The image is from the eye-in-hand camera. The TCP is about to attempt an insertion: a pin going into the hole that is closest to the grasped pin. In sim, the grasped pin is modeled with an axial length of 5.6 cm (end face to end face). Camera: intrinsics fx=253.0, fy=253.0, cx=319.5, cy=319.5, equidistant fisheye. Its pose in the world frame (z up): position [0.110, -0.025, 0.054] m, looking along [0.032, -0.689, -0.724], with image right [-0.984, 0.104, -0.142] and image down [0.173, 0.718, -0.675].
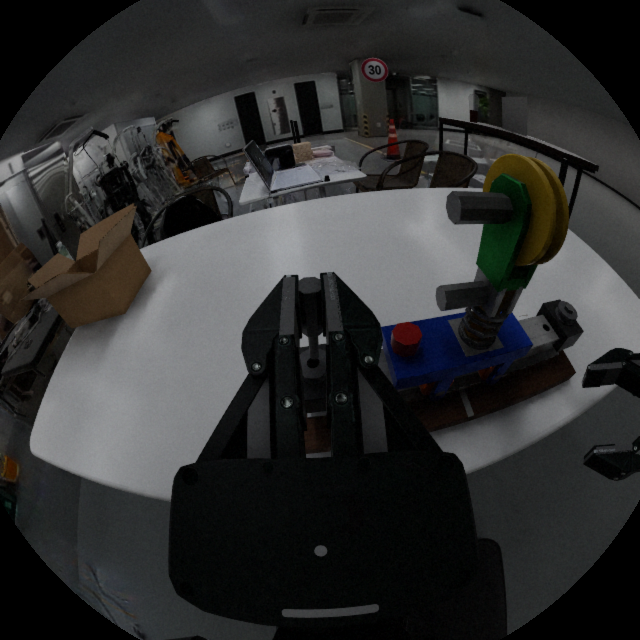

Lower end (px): (314, 356)
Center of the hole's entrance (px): (313, 362)
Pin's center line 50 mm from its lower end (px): (310, 294)
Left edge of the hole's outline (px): (307, 364)
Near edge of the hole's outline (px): (314, 367)
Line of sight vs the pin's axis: 39°
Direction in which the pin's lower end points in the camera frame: [0.03, 0.74, 0.68]
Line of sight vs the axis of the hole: 35°
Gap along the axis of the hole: 0.41 cm
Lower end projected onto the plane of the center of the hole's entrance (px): (315, 360)
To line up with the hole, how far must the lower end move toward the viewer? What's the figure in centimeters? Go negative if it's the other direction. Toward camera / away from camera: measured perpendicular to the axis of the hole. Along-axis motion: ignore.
0.14
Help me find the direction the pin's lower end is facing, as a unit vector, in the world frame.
[0.12, 0.06, -0.99]
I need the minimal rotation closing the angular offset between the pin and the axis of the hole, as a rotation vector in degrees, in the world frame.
[-4, 7, 0]
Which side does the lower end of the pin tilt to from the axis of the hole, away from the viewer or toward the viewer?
Toward
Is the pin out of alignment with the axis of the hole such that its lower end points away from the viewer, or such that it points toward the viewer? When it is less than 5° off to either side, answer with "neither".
neither
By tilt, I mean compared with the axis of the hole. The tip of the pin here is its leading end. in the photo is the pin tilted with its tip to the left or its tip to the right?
left
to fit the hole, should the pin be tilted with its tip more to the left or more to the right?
right
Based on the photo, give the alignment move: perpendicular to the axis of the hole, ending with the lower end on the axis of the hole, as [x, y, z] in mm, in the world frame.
[1.8, 1.7, 0.0]
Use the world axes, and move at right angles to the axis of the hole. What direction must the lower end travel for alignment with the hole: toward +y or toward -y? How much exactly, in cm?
+y, 0.17 cm
